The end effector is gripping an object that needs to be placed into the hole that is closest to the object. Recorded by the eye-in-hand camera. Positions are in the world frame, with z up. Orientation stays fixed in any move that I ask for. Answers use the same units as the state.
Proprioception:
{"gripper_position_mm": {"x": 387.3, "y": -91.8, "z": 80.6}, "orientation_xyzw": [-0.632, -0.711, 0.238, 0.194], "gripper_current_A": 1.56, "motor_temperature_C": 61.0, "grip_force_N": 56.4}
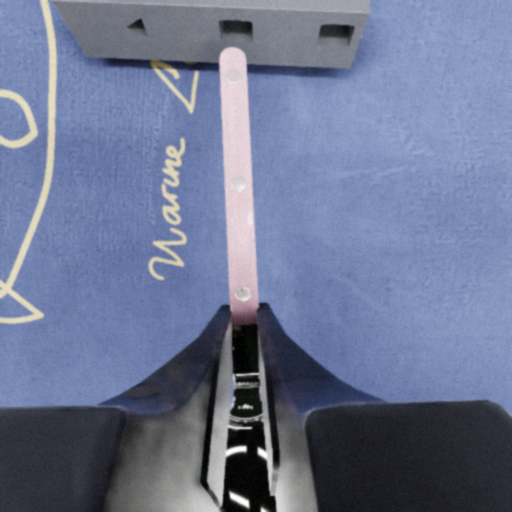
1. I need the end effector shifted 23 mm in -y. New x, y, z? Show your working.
Now at {"x": 387.3, "y": -91.8, "z": 80.6}
Move by {"x": 0.0, "y": -23.0, "z": 0.0}
x: 387.3 + 0.0 = 387.3
y: -91.8 - 23.0 = -114.8
z: 80.6 + 0.0 = 80.6
=> {"x": 387.3, "y": -114.8, "z": 80.6}
